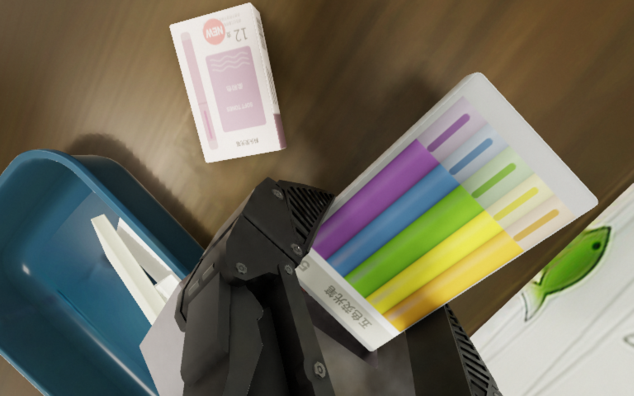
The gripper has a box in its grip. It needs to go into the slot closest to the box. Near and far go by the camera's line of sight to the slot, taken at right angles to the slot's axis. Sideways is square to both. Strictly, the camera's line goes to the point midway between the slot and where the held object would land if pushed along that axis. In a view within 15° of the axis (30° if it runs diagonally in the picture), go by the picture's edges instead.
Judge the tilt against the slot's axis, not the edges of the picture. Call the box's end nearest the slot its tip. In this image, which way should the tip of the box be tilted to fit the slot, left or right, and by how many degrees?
Right, 9.6 degrees
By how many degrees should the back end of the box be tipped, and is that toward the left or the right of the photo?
9.6°, toward the left.
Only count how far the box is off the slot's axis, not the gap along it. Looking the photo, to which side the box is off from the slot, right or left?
Left
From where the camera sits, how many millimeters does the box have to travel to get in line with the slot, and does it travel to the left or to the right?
4.0 mm, to the right
